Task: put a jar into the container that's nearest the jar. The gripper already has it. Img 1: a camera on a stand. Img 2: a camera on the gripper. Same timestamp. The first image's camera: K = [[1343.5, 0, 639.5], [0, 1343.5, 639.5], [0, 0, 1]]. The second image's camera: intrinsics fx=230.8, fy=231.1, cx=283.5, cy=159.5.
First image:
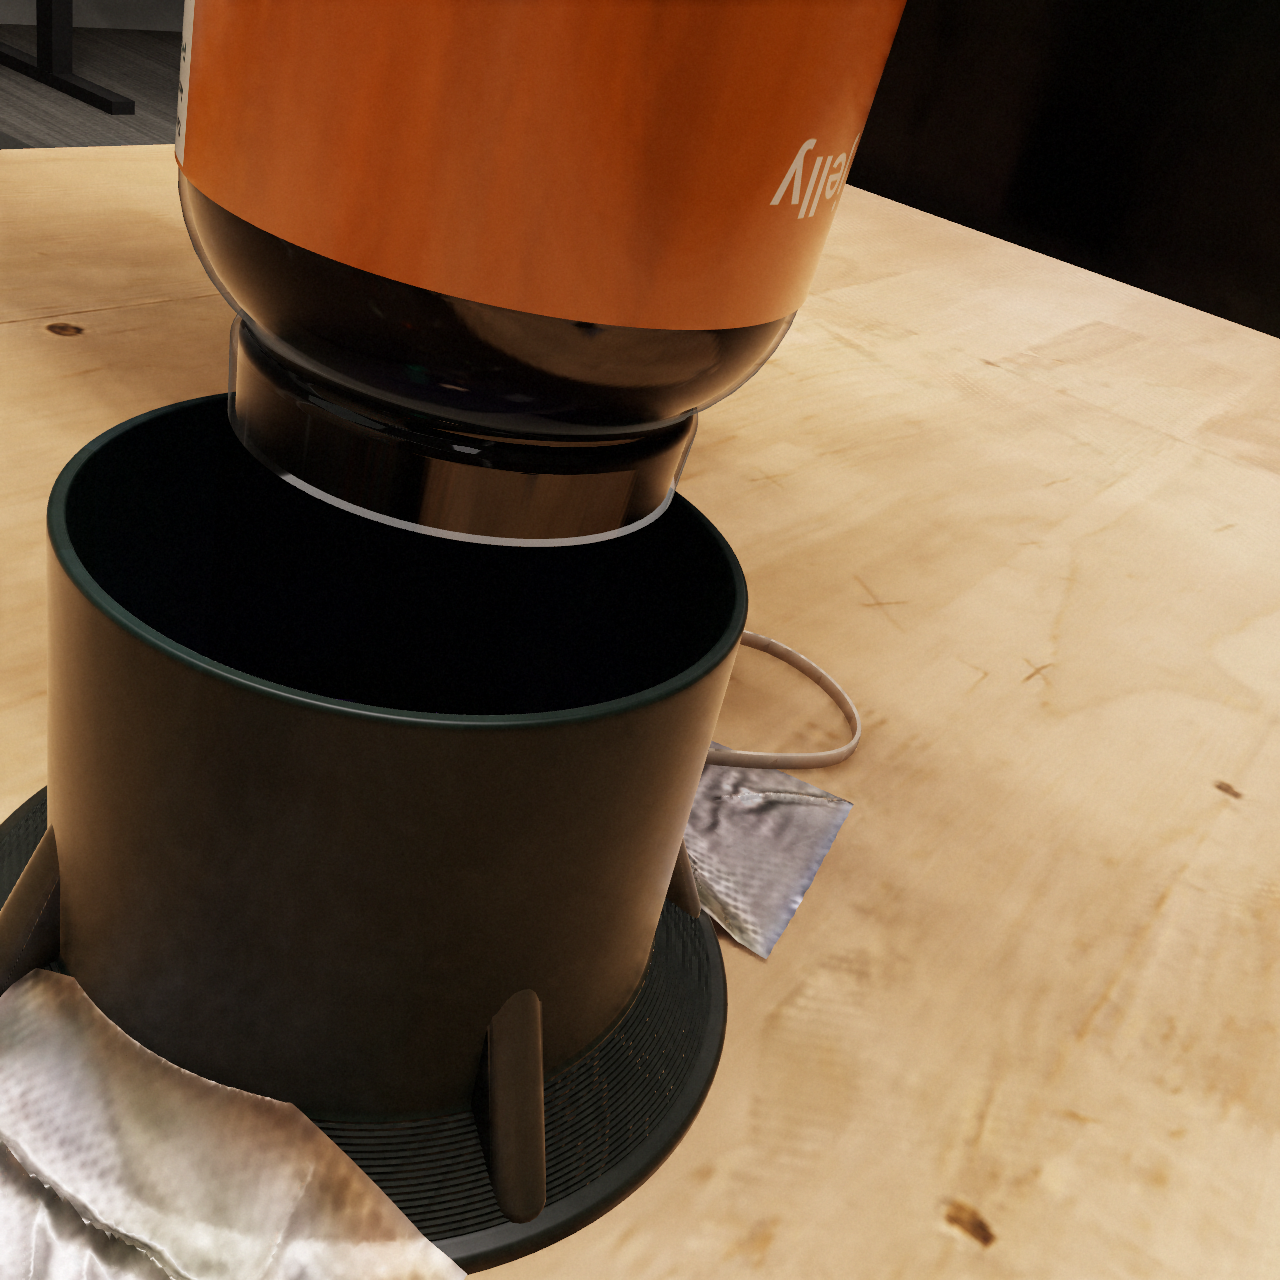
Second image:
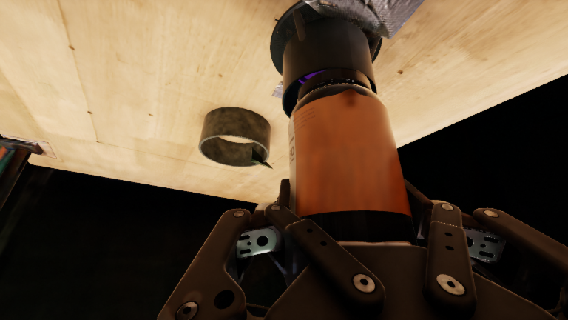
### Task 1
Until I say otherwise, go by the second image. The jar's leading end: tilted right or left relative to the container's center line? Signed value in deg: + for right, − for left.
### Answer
-1
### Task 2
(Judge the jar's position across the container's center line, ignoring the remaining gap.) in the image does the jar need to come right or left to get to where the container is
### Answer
left
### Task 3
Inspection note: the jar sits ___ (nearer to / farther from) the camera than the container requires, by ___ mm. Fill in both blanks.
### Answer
Nearer to, 16 mm
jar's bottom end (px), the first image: (459, 436)
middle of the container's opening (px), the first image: (419, 523)
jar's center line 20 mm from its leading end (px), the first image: (487, 282)
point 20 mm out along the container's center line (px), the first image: (442, 361)
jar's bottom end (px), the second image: (332, 95)
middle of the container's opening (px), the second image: (327, 104)
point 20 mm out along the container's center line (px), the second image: (329, 123)
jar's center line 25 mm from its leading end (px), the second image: (335, 121)
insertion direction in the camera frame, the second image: [0.03, -0.90, 0.43]
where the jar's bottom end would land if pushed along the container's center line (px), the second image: (332, 90)
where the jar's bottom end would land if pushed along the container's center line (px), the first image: (454, 469)
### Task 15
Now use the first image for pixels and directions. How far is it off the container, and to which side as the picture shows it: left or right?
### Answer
3 mm to the right
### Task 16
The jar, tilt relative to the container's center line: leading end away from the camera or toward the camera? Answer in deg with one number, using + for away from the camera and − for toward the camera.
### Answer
0
